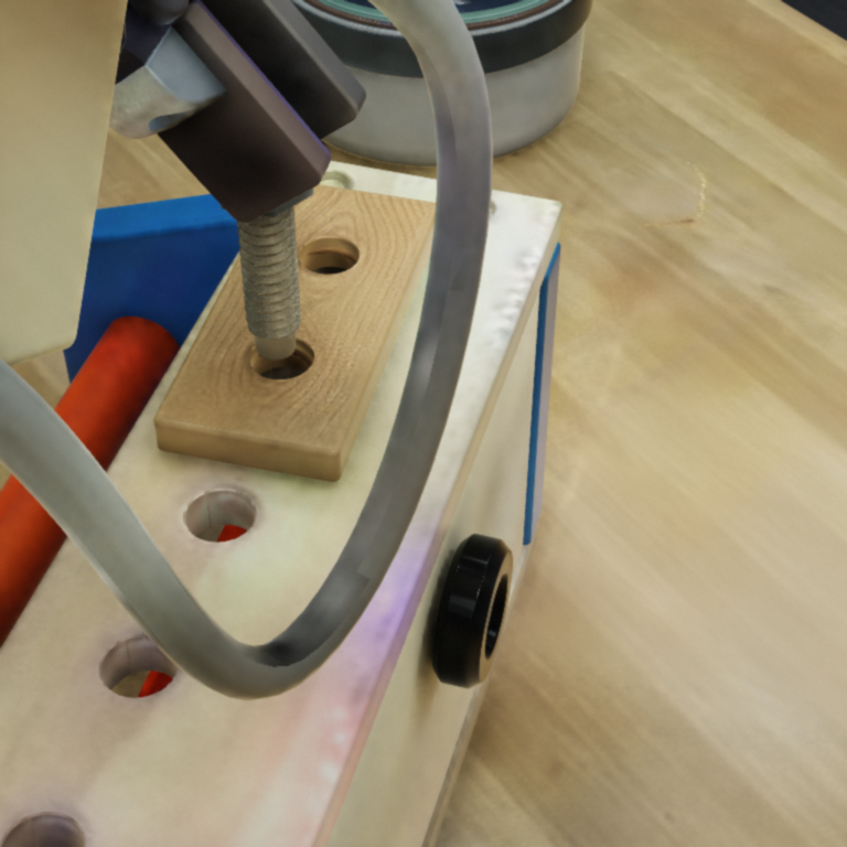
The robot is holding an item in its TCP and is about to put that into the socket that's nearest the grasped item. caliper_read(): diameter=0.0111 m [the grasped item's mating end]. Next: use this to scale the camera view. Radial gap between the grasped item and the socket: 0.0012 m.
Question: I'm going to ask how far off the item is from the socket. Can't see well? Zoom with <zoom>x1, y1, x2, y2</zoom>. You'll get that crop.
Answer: <zoom>130, 190, 380, 440</zoom>
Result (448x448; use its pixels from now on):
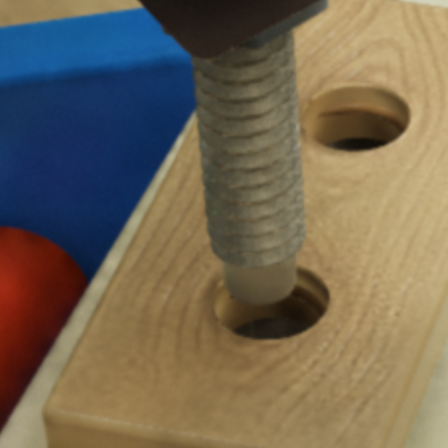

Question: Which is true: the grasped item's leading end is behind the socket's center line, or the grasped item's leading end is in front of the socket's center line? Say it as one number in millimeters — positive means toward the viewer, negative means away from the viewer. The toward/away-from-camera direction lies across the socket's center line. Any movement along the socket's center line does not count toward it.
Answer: +4.0

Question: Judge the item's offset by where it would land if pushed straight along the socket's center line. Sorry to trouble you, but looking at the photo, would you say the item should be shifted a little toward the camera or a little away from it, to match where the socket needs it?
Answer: away

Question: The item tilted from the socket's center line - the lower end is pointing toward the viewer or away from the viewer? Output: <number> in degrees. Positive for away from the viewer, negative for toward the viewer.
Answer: +1
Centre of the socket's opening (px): (270, 300)
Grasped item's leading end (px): (261, 284)
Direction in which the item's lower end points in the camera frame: [0.00, 0.71, 0.70]
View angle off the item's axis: 48 degrees
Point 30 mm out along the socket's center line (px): (256, 100)
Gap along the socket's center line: 6.1 mm
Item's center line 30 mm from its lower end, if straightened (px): (246, 79)
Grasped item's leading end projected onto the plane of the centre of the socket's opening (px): (263, 323)
